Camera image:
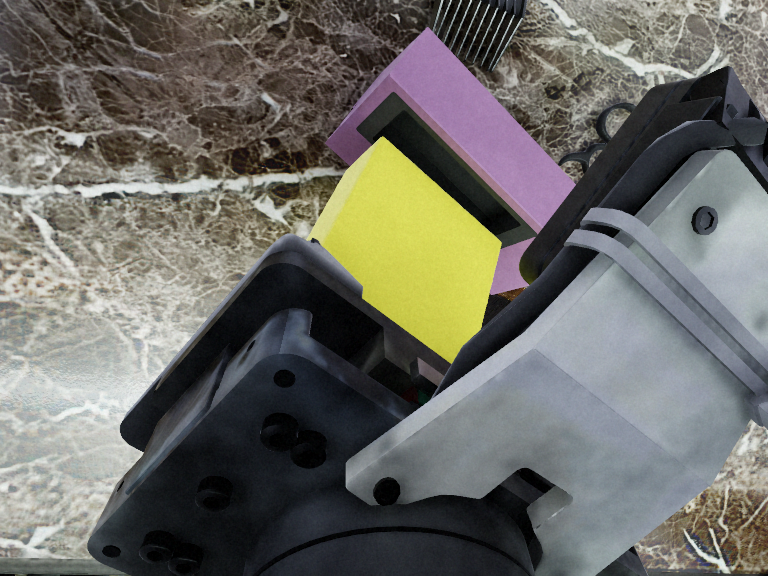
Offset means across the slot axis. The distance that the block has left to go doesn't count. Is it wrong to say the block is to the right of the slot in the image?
Yes
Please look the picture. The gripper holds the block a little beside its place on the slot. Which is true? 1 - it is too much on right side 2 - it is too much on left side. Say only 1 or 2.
2
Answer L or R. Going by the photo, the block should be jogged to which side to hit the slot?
R
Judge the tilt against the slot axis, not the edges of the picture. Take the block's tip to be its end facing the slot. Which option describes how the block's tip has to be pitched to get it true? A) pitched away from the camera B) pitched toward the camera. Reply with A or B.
B
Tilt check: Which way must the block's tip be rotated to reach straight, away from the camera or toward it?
The tip must be rotated 13° toward the camera.
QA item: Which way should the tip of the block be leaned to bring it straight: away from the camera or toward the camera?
The tip should be leaned 13° toward the camera.
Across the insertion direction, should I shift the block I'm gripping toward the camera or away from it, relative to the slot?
I should shift it toward the camera.
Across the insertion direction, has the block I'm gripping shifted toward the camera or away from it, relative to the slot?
It has shifted away from the camera.
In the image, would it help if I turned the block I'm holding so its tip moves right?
Yes
